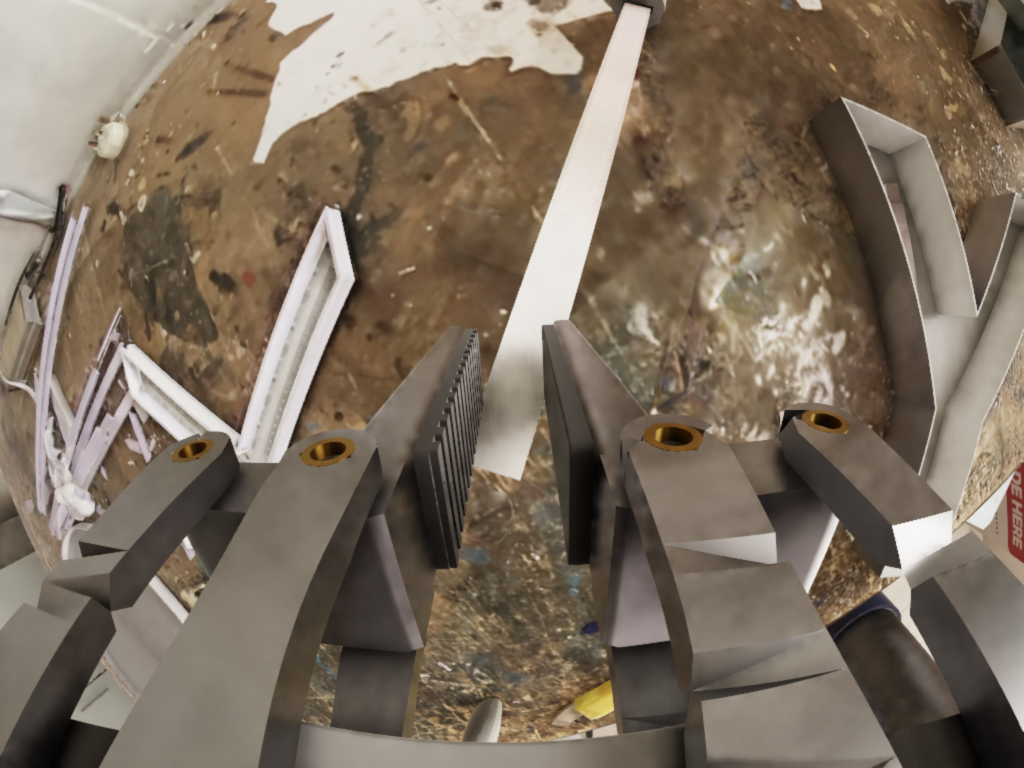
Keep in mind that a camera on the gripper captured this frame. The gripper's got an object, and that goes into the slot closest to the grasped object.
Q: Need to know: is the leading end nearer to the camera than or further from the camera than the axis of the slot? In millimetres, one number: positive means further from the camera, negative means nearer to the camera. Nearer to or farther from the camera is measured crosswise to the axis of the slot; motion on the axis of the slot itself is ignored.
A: 0.0
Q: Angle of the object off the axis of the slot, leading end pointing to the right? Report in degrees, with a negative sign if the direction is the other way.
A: 0
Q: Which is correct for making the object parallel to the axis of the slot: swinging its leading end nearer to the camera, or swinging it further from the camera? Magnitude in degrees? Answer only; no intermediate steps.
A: 1° further
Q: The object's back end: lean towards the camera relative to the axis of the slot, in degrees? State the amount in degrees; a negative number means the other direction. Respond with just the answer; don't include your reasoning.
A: -1
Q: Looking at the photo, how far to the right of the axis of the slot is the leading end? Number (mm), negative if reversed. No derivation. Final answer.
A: 0.2
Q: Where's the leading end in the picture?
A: (637, 7)
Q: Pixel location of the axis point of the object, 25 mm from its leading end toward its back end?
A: (633, 22)
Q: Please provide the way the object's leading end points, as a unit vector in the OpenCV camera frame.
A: [0.30, -0.91, 0.28]
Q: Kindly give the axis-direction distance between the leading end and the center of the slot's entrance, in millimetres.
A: 2.2
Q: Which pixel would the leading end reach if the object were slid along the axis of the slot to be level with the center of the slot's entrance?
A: (637, 6)
